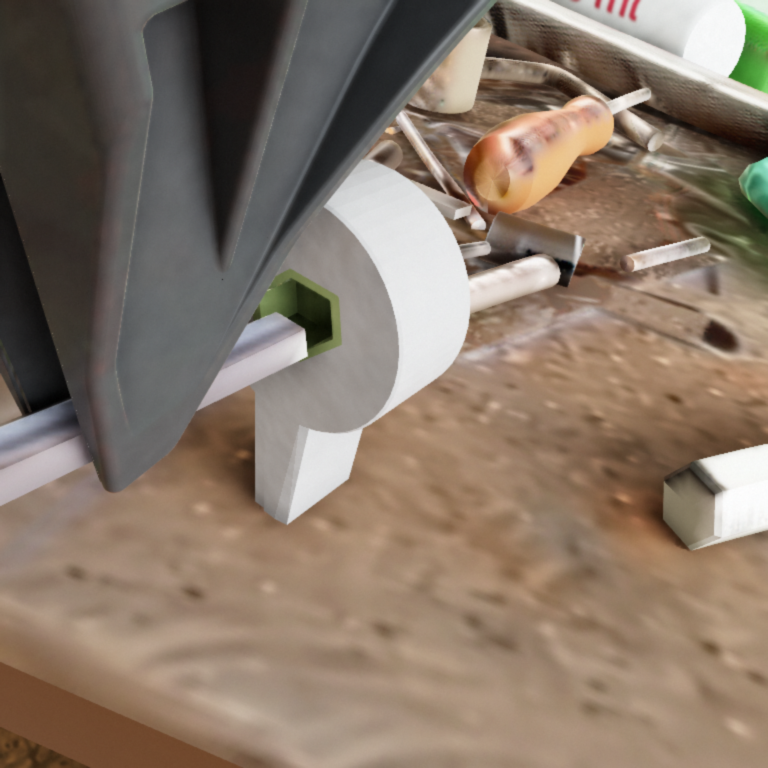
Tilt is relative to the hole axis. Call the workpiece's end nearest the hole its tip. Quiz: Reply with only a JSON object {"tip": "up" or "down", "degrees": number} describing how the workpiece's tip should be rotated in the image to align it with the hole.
{"tip": "up", "degrees": 2}

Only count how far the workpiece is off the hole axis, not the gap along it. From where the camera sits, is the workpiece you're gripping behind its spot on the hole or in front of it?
Behind

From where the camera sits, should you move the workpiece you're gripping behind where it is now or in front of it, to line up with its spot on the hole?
In front

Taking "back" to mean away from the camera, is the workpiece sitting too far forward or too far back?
too far back

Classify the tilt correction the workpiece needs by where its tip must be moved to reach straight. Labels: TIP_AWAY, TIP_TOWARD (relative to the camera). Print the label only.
TIP_TOWARD

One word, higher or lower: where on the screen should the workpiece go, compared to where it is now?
higher

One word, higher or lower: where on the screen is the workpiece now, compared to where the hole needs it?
lower
